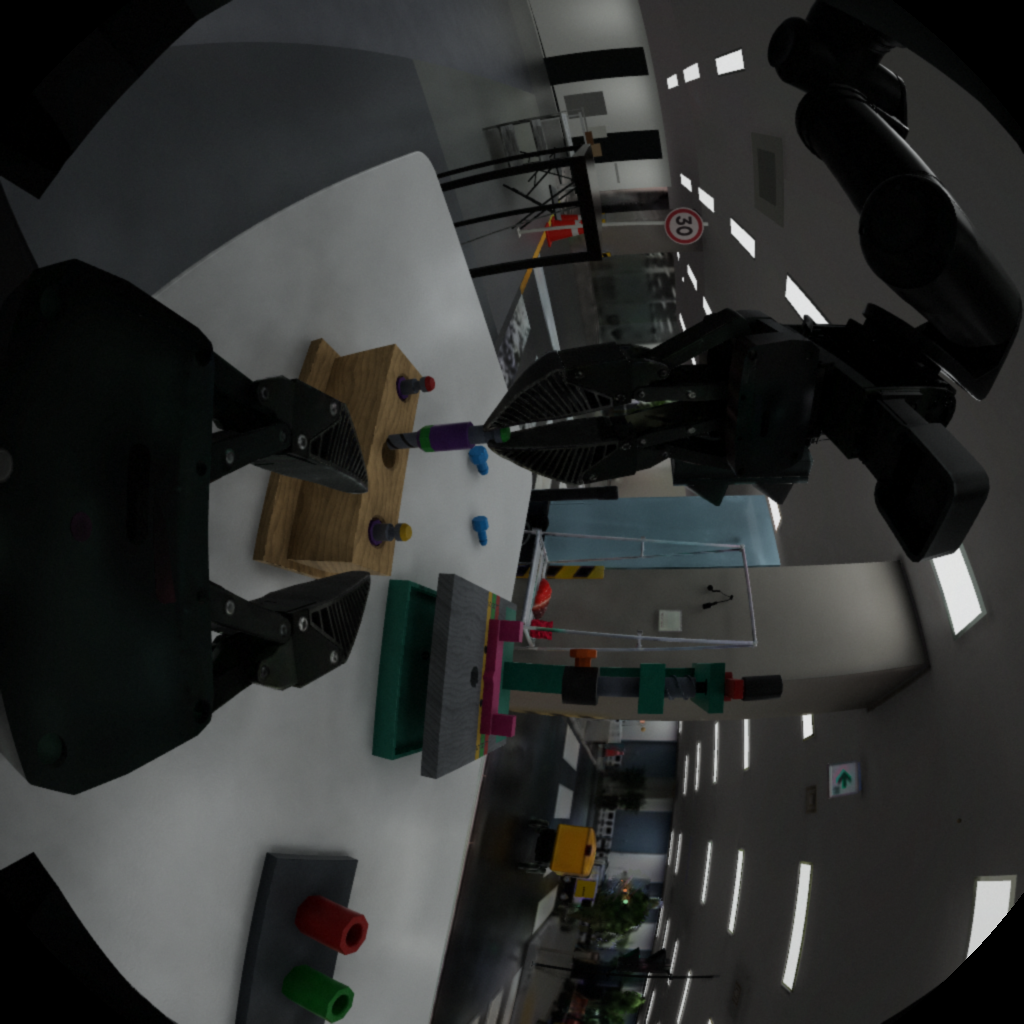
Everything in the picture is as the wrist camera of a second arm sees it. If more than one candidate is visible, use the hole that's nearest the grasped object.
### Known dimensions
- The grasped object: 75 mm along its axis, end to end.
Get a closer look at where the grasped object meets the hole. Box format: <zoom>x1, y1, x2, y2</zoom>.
<zoom>340, 370, 440, 470</zoom>
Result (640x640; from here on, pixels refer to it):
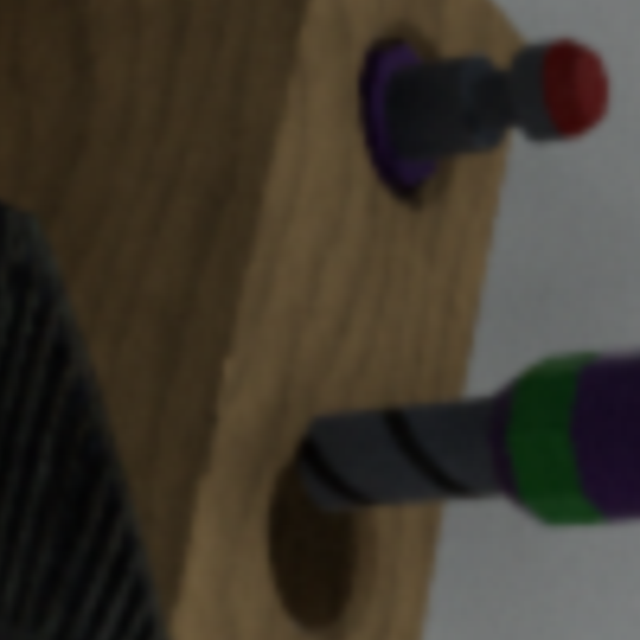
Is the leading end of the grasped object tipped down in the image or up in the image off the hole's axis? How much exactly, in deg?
up, 1°
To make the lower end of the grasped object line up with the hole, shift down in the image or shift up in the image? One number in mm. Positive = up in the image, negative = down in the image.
-7.5
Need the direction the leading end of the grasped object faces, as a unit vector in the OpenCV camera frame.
[-0.96, 0.01, 0.28]
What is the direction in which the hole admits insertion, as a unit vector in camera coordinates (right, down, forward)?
[-0.96, 0.02, 0.29]
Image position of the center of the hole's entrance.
[324, 542]
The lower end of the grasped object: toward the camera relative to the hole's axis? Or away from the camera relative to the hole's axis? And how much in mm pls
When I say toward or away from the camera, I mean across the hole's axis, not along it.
toward, 5.4 mm
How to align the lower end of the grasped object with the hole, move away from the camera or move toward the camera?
away
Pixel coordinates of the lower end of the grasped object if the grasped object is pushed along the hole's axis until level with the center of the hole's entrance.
[286, 466]
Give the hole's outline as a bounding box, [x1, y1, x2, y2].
[270, 445, 374, 639]
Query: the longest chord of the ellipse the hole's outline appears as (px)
195 px
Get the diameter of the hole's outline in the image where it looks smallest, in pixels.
103 px
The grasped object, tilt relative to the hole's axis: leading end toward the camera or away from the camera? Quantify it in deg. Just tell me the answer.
0°
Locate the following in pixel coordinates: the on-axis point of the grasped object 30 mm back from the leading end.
[587, 438]
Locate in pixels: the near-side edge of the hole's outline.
[270, 549]
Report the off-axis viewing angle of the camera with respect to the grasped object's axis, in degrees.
58°
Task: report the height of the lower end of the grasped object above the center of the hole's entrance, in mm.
1.5 mm
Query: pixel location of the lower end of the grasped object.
[299, 465]
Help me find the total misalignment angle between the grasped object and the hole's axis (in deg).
1°
